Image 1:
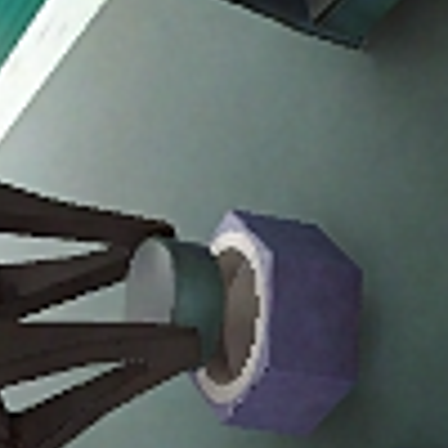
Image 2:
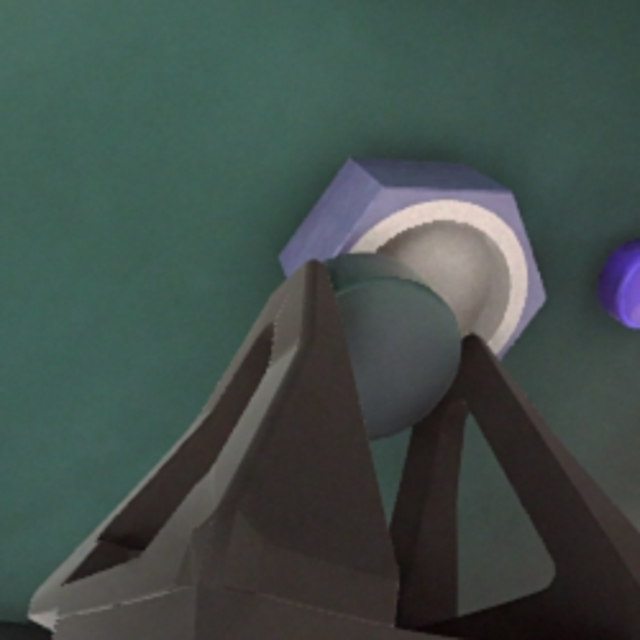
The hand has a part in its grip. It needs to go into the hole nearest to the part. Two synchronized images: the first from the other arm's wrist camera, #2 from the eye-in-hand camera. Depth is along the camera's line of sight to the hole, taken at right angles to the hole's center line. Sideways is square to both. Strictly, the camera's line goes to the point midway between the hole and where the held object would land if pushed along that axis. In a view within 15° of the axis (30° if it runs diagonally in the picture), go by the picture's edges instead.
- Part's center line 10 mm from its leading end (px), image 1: [164, 303]
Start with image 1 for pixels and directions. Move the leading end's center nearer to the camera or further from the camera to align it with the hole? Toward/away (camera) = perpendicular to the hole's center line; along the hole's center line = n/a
Nearer
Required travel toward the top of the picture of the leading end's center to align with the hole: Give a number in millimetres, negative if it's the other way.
-1
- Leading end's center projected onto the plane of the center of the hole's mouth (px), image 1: [198, 308]
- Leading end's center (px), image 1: [195, 308]
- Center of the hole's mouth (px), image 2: [432, 303]
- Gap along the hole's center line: 1 mm
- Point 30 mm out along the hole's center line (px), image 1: [128, 302]
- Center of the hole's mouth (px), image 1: [226, 316]
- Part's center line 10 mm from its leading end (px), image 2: [366, 355]
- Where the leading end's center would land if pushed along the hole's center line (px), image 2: [352, 331]
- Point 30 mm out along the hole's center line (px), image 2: [489, 370]
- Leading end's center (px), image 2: [353, 333]
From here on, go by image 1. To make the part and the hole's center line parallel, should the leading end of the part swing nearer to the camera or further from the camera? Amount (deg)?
1° nearer
